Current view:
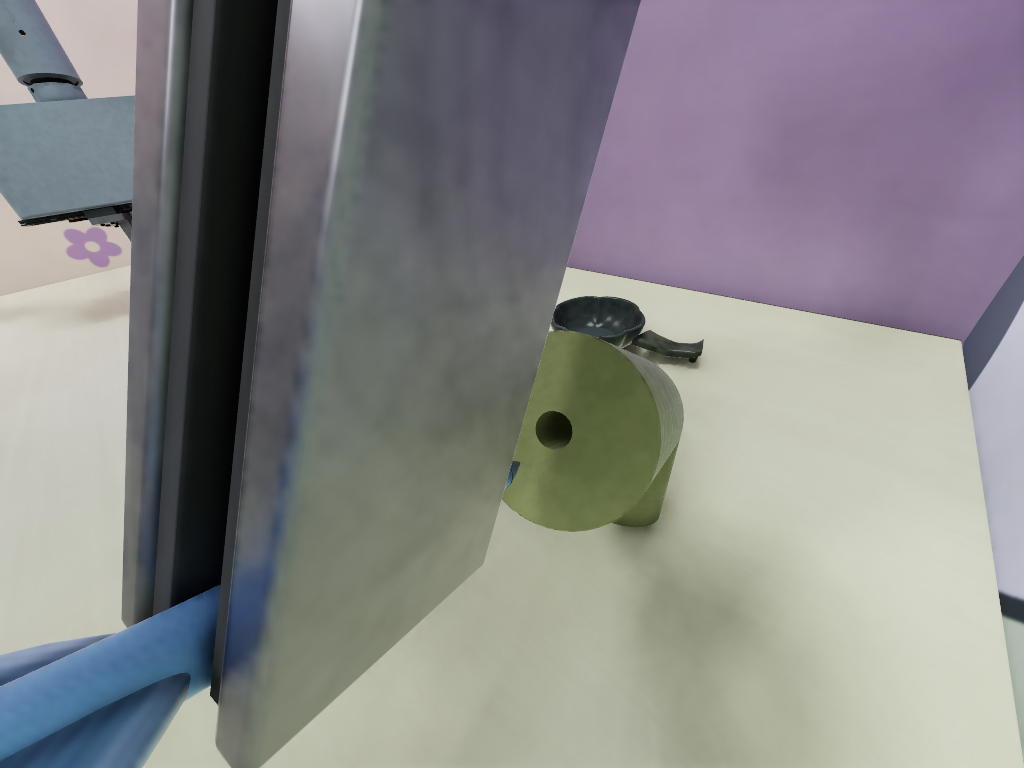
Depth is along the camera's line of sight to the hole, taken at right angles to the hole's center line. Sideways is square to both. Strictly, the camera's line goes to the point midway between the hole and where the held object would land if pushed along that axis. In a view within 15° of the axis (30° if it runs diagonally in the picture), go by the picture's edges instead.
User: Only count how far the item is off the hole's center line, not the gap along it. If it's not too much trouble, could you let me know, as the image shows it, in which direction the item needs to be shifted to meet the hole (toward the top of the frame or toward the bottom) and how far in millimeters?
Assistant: Toward the top of the frame, 4.5 mm

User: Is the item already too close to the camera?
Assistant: No

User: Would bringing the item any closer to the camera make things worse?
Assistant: No

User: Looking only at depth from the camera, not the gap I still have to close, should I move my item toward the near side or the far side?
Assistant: Toward the near side.

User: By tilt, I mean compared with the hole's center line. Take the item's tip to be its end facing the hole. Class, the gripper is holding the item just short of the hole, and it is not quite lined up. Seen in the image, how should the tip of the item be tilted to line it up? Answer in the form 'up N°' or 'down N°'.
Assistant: down 5°

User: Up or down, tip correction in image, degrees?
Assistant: Down 5°
